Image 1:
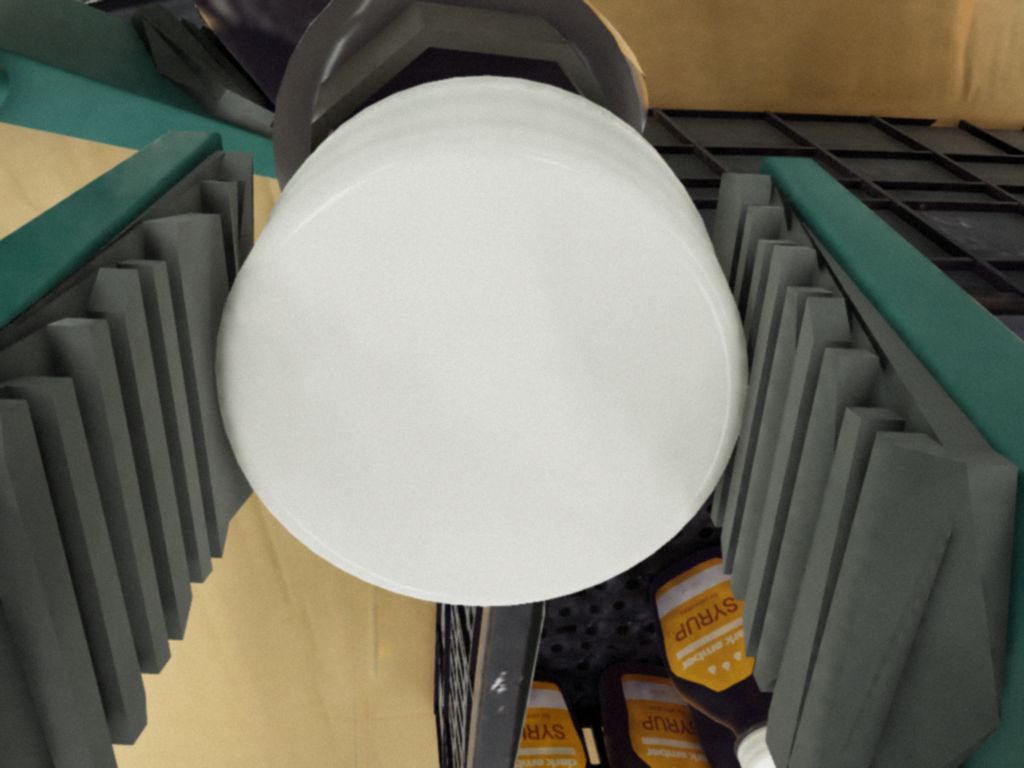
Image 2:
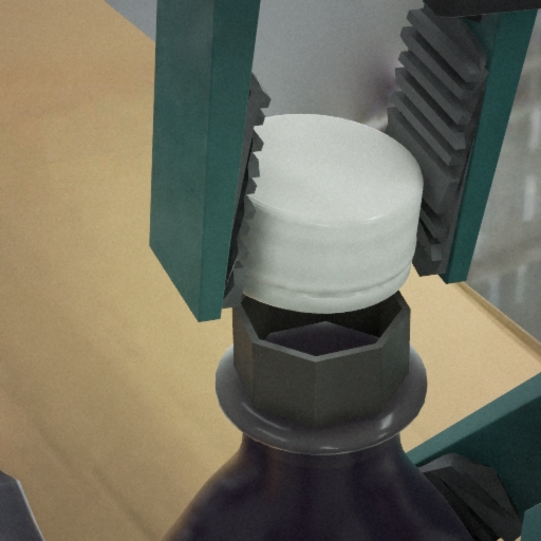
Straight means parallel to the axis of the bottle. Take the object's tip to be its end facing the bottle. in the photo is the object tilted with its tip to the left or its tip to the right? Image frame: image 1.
right
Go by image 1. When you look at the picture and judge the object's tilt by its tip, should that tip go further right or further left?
The tip should go further left.
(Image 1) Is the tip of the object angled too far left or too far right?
Too far right
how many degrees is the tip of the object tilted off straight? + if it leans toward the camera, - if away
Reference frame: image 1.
-2°
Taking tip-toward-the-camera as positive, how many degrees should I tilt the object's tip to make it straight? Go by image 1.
2 degrees
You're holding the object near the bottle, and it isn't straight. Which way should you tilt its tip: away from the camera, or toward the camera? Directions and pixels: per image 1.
toward
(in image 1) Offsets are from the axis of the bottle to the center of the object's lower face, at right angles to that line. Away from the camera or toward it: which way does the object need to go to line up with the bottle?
toward
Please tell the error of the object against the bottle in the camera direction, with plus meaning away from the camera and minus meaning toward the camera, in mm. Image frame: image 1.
+5 mm
